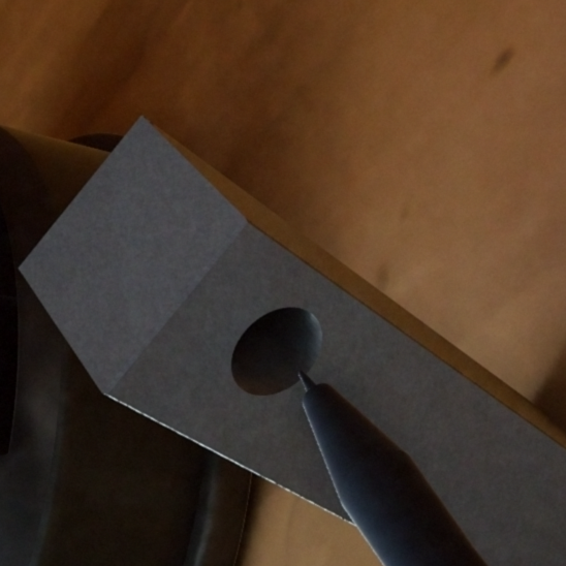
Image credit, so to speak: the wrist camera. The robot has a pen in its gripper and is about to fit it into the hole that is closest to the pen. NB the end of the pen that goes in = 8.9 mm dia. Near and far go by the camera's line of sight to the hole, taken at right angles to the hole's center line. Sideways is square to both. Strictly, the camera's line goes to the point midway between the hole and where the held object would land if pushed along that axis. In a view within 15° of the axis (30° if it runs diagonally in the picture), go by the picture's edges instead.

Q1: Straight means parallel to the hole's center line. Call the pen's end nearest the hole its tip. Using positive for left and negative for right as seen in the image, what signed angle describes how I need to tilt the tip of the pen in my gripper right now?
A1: 5°
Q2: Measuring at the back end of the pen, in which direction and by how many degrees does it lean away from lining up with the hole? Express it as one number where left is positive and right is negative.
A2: +5°
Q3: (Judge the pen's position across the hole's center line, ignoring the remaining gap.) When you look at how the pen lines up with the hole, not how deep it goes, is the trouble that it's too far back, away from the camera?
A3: No
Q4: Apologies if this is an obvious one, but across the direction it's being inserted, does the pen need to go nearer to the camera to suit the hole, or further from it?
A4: further
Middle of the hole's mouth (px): (277, 351)
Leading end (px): (300, 371)
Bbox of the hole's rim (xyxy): [231, 307, 322, 395]
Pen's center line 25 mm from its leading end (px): (399, 514)
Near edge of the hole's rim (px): (251, 323)
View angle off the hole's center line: 44°
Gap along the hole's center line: 10 mm
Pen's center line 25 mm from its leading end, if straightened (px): (416, 499)
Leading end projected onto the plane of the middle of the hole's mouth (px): (259, 326)
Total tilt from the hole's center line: 5°
